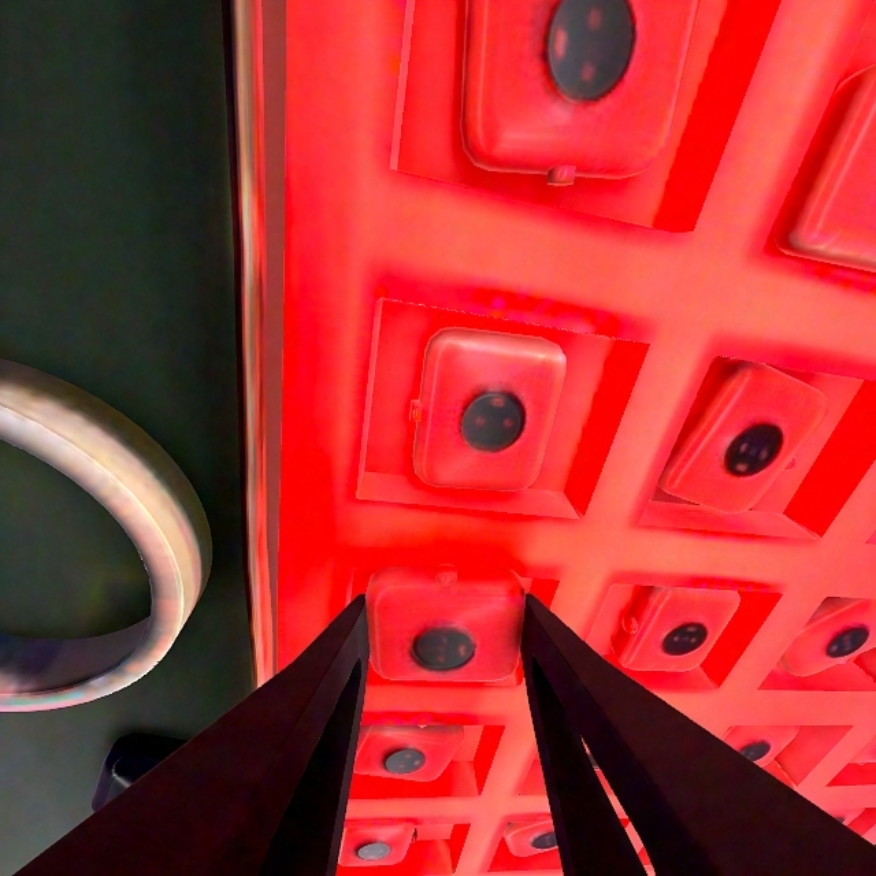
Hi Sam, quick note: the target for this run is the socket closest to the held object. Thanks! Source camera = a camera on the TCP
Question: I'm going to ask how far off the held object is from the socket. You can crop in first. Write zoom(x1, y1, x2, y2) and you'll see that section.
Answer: zoom(220, 300, 660, 740)
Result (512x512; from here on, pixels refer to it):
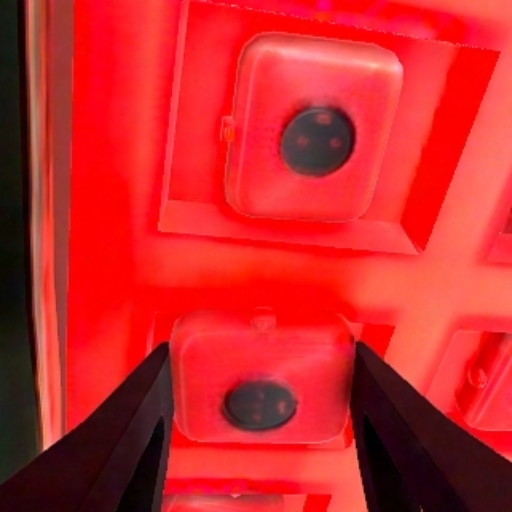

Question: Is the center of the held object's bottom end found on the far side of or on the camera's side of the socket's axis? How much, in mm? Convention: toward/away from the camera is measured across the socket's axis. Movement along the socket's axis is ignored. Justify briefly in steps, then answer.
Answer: Leading end at (261, 364), socket at (261, 387)
Gap along the axis ≈ 5.0 mm
Pushed straight in, it lands at (259, 347)
Its miss has a component of 39.5 px towards the camera
Scale that way ≈ 2.8 px/mm
Offset = 39.5 / 2.8 = 14.1 mm
Answer: 14.1 mm to the camera's side

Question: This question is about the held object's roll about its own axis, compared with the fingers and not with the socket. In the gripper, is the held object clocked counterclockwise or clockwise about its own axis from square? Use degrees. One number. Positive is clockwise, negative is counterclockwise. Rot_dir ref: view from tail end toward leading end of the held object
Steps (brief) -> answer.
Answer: Across its leading end, its midline runs from (175, 363) to (347, 364)
Square in the fingers, that would run from (175, 364) to (347, 364)
So it's rolled about 1° clockwise
Answer: 1

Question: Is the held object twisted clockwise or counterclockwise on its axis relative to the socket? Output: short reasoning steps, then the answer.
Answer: Across its leading end, its midline runs from (175, 363) to (347, 364)
Matched to the socket, that would run from (175, 353) to (345, 374)
So it's rolled about 9° counterclockwise
Answer: counterclockwise

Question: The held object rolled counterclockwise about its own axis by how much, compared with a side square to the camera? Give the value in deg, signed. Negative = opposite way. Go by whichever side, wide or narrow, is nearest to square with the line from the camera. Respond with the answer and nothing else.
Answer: -2

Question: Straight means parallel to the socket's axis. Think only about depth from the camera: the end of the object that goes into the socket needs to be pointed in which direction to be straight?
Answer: Toward the camera

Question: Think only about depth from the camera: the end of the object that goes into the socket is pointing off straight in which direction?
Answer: Away from the camera

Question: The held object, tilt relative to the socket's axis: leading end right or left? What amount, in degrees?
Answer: 5° right

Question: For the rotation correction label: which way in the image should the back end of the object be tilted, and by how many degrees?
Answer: Right, 5°

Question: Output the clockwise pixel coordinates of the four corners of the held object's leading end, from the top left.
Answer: (171, 305), (354, 306), (341, 416), (179, 415)

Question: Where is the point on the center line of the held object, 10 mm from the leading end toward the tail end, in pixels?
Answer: (262, 400)

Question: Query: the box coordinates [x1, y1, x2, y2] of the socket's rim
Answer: [135, 309, 396, 449]
